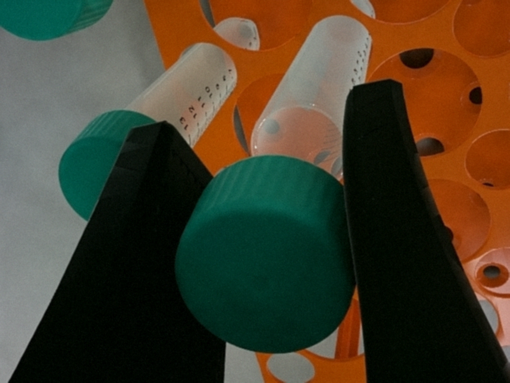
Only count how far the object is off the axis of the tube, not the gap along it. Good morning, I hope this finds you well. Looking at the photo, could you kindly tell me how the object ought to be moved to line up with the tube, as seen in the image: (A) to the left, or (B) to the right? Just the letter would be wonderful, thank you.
A
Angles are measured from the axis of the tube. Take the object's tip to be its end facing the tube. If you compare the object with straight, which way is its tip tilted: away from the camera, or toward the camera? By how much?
Away from the camera, 3.7 degrees
